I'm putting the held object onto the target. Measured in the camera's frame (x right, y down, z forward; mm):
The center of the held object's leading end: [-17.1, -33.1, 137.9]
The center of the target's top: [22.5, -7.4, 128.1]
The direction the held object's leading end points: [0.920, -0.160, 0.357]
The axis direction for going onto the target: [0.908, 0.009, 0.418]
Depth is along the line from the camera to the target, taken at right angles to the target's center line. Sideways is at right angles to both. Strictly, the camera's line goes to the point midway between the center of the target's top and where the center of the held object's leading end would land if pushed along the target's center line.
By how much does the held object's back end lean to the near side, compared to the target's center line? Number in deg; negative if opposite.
-2

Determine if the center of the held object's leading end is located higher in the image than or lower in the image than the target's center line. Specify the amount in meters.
Higher, 0.021 m

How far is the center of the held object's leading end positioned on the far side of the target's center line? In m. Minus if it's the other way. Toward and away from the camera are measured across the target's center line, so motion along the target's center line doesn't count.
0.029

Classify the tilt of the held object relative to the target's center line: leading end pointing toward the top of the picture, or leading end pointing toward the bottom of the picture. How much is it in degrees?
Up, 10°
